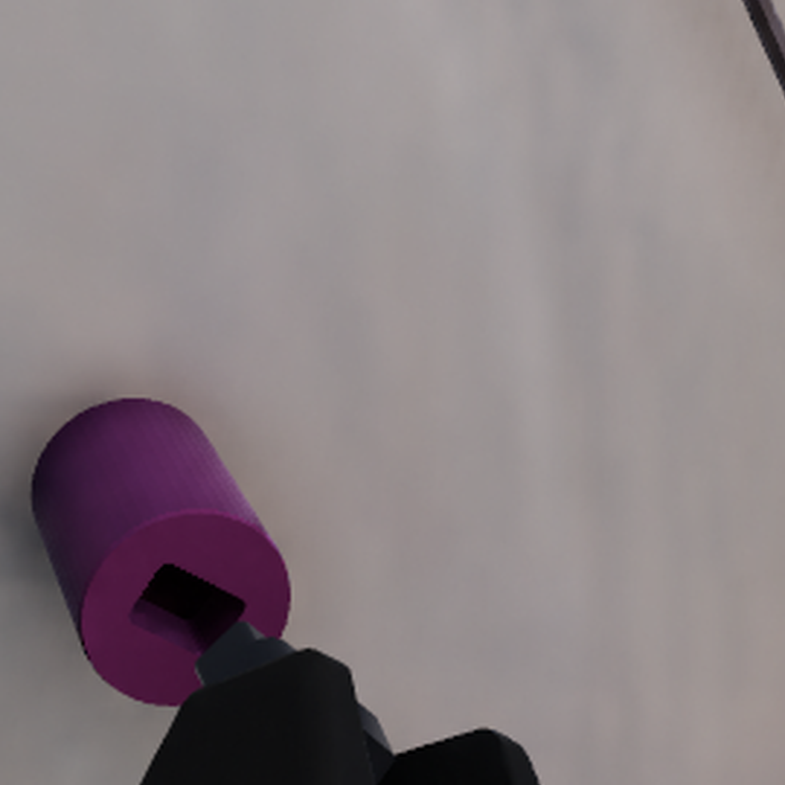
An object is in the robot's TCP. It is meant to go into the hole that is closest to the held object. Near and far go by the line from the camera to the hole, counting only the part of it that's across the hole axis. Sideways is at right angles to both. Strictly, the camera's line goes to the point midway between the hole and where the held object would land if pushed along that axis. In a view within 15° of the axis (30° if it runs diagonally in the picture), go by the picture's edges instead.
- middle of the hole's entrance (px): (187, 611)
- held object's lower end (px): (251, 670)
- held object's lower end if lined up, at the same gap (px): (266, 770)
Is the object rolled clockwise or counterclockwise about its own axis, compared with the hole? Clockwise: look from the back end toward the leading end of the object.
clockwise
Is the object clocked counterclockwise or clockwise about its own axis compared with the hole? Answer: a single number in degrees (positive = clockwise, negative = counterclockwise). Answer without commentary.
12
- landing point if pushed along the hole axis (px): (173, 523)
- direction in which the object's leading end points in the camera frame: [-0.24, -0.34, 0.91]
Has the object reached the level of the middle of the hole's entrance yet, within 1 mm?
no
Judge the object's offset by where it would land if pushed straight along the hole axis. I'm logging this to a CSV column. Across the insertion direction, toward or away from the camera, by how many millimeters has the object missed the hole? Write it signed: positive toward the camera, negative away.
8.9
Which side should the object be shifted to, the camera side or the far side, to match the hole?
The far side, 8.9 mm.
